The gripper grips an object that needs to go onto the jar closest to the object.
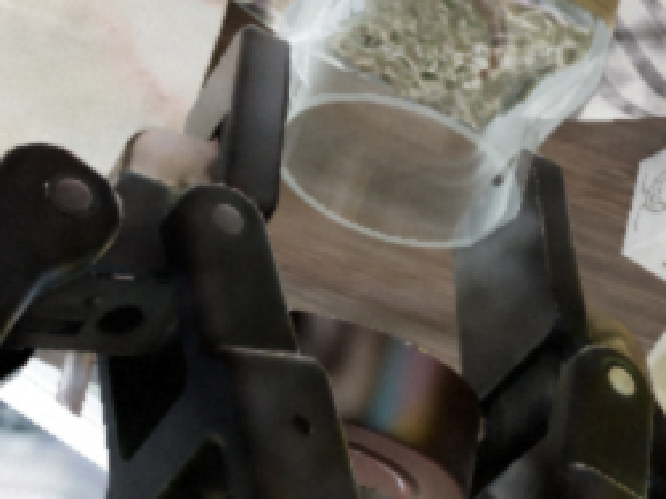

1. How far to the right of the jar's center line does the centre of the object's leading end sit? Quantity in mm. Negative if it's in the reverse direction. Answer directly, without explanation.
-0.3
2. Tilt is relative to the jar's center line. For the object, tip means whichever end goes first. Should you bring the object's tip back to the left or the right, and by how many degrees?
The right, 5°
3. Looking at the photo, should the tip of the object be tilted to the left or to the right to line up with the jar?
To the right.
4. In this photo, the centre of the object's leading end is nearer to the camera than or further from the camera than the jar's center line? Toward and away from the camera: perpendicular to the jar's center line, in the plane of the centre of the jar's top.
further
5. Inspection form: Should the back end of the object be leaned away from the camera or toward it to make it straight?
The back end should be leaned 2° toward the camera.
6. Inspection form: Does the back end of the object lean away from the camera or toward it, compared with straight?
The back end leans 2° away from the camera.
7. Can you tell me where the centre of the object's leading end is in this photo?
(320, 380)
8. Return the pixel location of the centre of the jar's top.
(391, 175)
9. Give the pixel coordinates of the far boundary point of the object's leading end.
(303, 431)
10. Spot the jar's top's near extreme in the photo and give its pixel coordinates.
(415, 102)
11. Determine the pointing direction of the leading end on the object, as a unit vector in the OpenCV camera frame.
[0.23, -0.82, 0.52]
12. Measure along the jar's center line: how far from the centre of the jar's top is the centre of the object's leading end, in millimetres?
33.1 mm
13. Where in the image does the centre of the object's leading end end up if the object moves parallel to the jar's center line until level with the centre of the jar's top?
(386, 183)
